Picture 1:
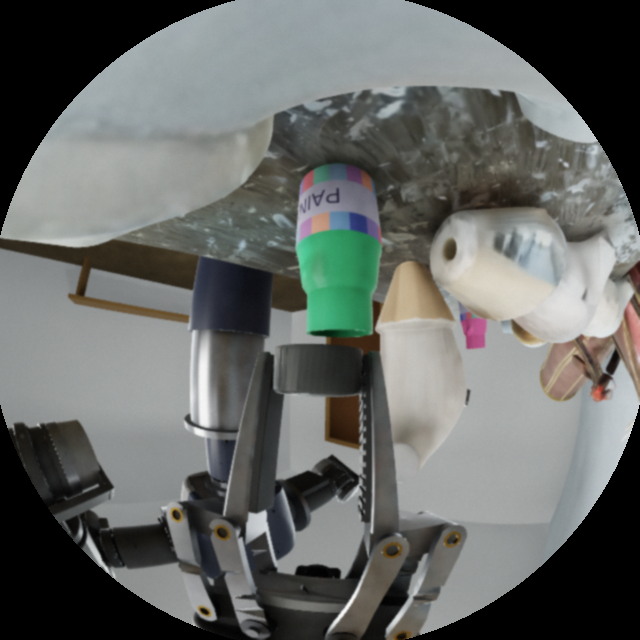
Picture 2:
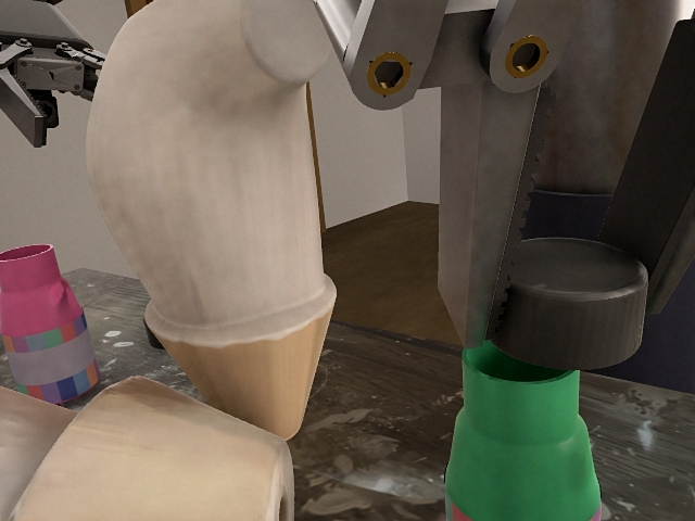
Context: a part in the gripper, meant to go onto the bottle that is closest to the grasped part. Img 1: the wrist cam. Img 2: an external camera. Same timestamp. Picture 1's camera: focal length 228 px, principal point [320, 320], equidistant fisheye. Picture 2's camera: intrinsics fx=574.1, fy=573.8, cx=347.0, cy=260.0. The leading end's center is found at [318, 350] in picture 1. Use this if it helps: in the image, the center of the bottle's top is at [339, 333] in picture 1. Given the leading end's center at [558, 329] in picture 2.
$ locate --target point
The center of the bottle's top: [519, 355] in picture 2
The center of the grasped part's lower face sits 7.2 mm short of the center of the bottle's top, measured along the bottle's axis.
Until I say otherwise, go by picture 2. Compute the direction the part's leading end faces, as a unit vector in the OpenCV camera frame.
[0.08, 0.92, 0.38]
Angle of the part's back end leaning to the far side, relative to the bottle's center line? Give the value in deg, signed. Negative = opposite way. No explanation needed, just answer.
-4
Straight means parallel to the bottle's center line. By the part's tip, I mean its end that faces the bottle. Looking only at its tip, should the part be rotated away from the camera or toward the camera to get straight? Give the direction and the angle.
Toward the camera, 4°
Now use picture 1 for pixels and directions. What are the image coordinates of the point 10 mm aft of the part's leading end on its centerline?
[317, 375]
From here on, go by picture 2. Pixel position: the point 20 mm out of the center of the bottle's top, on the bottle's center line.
[518, 280]
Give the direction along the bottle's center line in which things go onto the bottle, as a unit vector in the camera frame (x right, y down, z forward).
[0.10, 0.95, 0.31]
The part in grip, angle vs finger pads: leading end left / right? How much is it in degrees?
1 deg left
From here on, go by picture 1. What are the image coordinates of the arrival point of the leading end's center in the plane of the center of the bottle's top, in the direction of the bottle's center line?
[318, 332]
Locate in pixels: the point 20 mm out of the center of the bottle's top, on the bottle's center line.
[339, 381]
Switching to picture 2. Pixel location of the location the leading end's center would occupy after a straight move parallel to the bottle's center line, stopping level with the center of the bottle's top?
[558, 356]
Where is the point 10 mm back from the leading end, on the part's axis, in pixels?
[561, 291]
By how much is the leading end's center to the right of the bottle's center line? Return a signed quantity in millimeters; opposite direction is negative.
9
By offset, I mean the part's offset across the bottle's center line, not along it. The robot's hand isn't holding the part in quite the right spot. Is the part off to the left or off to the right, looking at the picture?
It's off to the right.
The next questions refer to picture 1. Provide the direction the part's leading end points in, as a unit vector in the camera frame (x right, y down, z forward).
[0.03, -0.97, 0.25]
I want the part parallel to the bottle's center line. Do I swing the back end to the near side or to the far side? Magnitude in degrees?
4 deg to the far side
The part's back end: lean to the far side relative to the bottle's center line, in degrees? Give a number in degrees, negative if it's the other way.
-4
